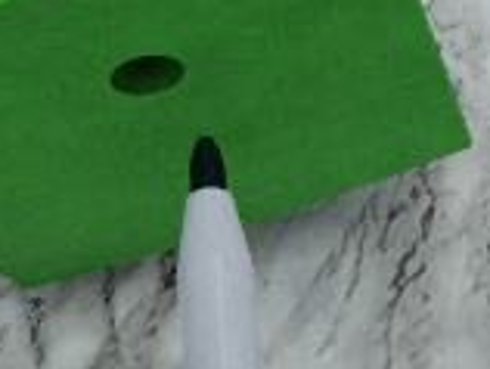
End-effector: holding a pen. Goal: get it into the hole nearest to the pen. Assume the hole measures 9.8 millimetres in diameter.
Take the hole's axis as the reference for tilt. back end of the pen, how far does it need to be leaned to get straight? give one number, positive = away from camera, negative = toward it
+4°
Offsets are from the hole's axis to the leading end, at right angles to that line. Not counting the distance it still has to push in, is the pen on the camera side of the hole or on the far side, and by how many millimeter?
On the far side, 2 mm.
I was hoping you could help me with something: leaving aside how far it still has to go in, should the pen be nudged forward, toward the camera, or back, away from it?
forward
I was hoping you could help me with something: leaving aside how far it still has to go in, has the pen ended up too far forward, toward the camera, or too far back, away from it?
back
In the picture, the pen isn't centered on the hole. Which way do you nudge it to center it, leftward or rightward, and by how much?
Leftward, 6 mm
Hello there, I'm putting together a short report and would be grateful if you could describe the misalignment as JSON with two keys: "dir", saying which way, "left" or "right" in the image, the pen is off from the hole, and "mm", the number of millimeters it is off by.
{"dir": "right", "mm": 6}
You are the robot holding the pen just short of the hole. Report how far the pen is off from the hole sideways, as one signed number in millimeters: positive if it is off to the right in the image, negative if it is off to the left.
+6 mm
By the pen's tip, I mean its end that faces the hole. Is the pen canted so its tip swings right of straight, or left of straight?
Right
